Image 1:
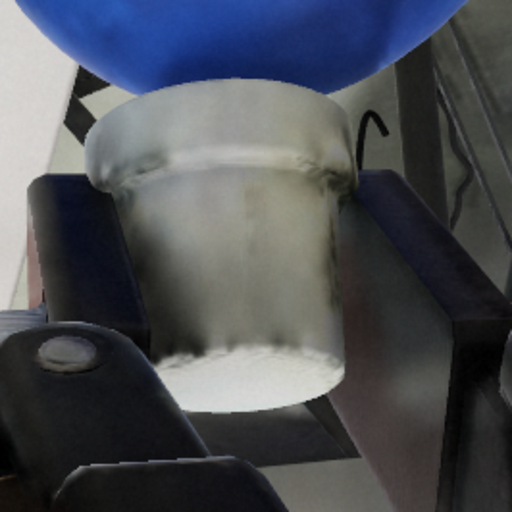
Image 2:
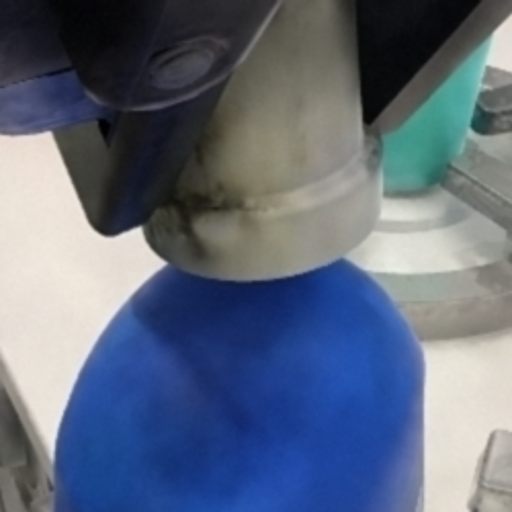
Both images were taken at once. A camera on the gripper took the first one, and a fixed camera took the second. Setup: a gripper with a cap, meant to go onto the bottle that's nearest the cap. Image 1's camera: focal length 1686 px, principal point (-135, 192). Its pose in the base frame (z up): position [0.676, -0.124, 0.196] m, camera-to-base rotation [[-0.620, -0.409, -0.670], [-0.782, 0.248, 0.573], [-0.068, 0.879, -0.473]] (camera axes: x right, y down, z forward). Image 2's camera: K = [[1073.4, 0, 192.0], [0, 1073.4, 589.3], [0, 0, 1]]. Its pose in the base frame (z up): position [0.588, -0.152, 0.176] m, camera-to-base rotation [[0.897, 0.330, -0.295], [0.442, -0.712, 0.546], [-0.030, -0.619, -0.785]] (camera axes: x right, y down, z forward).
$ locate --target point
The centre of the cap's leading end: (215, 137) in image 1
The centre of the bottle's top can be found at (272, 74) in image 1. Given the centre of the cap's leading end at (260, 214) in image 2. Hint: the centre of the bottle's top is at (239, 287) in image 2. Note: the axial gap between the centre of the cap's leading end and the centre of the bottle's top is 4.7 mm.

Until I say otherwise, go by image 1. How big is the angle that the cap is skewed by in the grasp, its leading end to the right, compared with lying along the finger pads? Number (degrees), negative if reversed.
0.8
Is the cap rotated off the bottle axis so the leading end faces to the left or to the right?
Left
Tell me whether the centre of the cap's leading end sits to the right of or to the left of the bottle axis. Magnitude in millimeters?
Left, 6 mm
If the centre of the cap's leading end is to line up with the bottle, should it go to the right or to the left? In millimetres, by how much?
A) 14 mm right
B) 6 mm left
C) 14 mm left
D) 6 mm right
D
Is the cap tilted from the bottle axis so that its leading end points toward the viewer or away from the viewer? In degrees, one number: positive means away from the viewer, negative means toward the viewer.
-5.1
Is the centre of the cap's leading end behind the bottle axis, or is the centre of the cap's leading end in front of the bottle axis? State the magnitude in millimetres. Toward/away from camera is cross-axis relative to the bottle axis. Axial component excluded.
Behind, 3 mm
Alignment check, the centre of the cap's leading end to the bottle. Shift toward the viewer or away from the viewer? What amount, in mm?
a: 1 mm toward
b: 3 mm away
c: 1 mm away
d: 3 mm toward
d
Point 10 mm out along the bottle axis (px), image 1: (277, 165)
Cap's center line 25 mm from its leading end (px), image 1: (236, 385)
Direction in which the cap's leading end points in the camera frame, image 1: [0.01, -0.91, 0.40]
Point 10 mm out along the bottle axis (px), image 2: (240, 202)
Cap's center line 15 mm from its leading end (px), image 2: (250, 71)
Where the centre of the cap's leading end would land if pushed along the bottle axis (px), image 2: (259, 252)
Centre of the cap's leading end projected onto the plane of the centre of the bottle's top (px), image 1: (214, 96)
